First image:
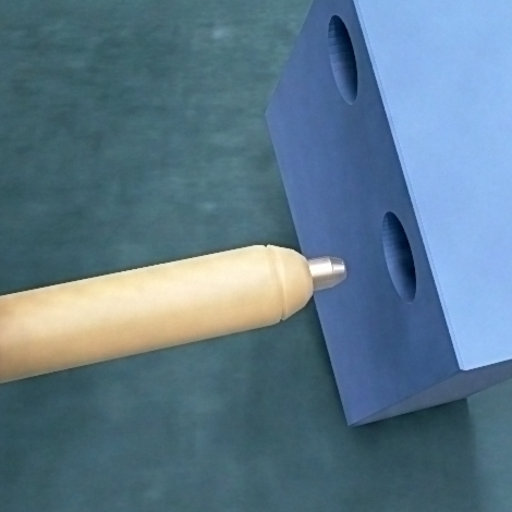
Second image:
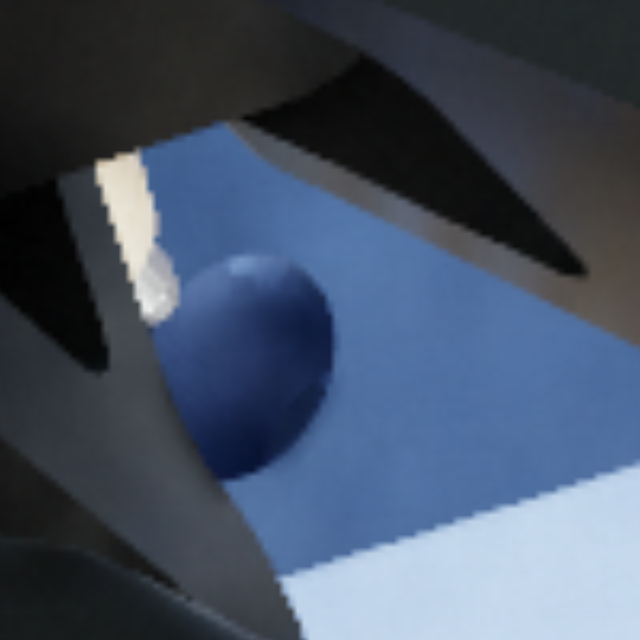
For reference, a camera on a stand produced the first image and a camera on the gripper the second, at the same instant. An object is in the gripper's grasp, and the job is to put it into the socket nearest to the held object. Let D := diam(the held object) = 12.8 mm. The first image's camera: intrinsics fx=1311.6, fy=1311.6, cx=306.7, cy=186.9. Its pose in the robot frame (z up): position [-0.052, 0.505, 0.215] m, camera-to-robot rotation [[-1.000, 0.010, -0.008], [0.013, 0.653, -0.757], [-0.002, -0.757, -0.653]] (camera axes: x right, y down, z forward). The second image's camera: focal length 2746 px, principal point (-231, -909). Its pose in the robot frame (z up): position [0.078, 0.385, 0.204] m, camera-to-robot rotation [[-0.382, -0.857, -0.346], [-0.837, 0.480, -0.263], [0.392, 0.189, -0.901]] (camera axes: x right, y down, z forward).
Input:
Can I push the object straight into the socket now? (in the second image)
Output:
Yes. It's lined up and straight, so guide it straight in.
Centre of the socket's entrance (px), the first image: (398, 257)
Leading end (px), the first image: (344, 268)
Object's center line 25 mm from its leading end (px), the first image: (191, 299)
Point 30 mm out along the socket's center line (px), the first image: (219, 298)
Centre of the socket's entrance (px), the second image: (234, 365)
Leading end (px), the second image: (159, 300)
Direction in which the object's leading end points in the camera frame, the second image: [0.60, 0.68, 0.43]
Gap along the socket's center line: 9 mm
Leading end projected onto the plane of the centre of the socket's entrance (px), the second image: (237, 371)
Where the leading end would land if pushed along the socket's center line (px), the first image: (399, 255)

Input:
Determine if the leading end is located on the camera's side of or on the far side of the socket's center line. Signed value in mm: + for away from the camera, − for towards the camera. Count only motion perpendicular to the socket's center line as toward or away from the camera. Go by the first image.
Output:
0

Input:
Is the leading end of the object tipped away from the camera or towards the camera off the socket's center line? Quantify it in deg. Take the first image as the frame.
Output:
1 degree away

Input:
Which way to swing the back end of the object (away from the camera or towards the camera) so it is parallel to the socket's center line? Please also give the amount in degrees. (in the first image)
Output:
1 degree away
